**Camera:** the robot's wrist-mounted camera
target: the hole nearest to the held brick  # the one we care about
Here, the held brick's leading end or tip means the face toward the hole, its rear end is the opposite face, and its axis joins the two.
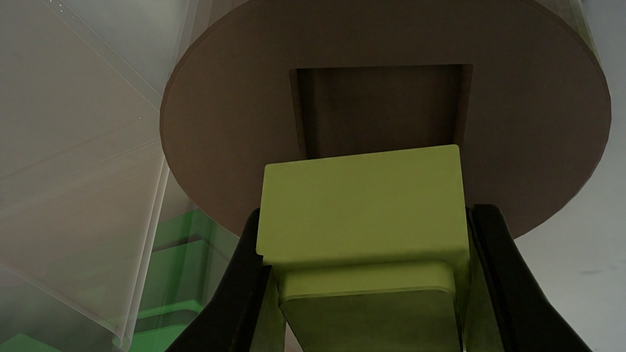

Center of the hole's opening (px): (379, 156)
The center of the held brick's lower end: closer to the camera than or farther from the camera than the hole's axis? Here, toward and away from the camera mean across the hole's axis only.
Farther
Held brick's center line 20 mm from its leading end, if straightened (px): (383, 330)
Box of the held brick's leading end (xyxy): [264, 142, 473, 299]
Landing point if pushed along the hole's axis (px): (378, 158)
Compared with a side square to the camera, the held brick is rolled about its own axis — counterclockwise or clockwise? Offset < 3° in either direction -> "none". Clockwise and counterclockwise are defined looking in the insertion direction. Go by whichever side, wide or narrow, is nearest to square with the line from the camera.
Counterclockwise
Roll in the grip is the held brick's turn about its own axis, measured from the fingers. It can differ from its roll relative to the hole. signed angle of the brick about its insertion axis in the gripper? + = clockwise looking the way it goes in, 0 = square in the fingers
-8°
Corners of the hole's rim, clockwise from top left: (288, 68), (473, 63), (451, 224), (308, 226)
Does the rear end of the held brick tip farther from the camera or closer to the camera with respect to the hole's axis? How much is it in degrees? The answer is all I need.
Farther, 1°
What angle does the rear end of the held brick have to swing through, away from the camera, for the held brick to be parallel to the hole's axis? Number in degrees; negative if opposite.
-1
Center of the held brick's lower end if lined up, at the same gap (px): (382, 231)
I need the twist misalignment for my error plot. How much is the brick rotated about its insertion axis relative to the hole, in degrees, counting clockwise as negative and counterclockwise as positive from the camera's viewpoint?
9°
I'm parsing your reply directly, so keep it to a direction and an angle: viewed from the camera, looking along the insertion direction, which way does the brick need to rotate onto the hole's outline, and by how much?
clockwise 9°
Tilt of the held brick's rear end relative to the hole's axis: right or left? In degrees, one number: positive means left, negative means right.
1
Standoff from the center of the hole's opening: 19 mm
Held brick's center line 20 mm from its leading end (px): (382, 332)
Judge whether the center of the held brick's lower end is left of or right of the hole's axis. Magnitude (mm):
0 mm
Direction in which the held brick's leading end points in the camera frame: [0.05, -0.79, 0.61]
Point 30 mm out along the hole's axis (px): (383, 284)
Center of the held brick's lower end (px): (380, 233)
